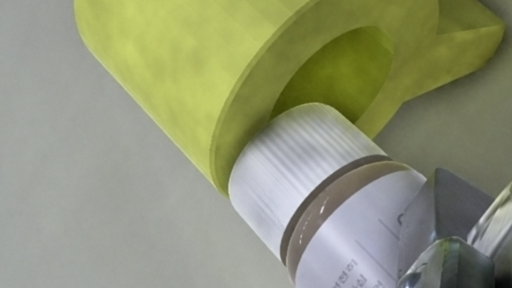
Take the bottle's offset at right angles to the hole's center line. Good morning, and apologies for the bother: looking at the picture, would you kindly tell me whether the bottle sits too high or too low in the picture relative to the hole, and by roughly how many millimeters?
Too low, by 11.6 mm
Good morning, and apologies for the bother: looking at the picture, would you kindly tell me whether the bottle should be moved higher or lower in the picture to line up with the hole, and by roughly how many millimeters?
Higher, by 11.6 mm
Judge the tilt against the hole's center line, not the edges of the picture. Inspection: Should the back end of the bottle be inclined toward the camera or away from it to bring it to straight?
The back end should be inclined 4° away from the camera.
